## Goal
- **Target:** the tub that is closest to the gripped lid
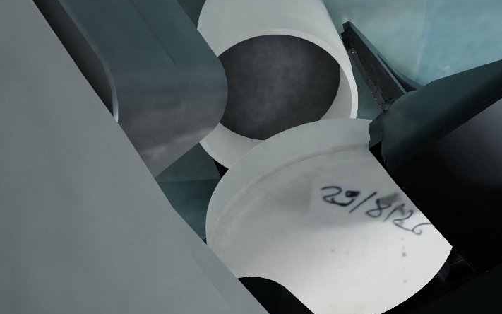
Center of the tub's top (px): (273, 109)
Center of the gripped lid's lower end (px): (323, 213)
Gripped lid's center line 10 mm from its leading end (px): (332, 241)
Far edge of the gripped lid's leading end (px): (333, 284)
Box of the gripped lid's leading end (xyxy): [205, 115, 438, 288]
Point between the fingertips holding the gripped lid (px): (311, 187)
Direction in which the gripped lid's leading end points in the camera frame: [-0.15, -0.62, 0.77]
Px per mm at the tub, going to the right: 3.2
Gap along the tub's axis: 39.9 mm
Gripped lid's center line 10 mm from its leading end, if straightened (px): (329, 238)
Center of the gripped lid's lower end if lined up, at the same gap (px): (283, 183)
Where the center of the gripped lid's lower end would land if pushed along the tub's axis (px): (306, 136)
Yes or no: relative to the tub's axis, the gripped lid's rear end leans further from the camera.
Yes
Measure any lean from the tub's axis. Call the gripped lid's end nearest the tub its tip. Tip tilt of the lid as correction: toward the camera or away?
As correction, the tip should be tilted 7° away from the camera.
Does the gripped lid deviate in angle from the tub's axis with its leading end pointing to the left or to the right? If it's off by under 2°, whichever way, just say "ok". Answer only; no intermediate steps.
Left
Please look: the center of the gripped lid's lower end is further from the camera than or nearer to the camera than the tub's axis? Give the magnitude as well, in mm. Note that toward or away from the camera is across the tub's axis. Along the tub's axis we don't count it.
11.9 mm further
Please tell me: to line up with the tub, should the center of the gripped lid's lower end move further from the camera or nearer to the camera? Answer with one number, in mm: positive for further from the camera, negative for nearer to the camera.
-11.9
